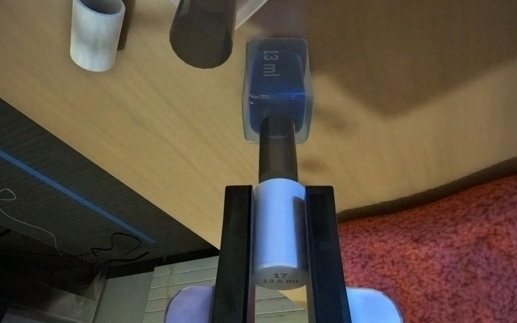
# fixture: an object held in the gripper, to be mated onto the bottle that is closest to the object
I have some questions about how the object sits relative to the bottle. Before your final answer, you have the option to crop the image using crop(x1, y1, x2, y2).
crop(170, 123, 370, 323)
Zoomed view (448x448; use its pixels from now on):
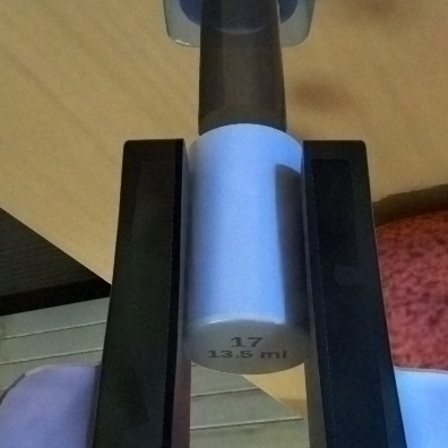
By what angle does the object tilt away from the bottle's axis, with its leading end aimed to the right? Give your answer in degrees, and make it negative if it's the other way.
0.6
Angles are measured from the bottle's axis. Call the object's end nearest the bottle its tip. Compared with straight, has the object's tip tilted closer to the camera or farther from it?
Farther from the camera.
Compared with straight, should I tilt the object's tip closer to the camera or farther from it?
Closer to the camera.
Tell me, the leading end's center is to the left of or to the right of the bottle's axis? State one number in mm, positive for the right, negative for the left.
0.2
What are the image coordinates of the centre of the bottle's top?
(242, 130)
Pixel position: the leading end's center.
(244, 161)
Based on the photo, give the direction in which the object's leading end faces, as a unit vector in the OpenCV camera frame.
[0.03, -0.73, 0.69]
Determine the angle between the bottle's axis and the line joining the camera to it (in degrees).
55.7°
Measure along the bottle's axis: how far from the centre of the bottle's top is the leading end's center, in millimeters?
5.6 mm
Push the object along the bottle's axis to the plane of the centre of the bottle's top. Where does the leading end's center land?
(243, 129)
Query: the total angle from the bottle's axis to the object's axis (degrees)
5.5°
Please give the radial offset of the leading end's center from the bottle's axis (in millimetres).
0.4 mm
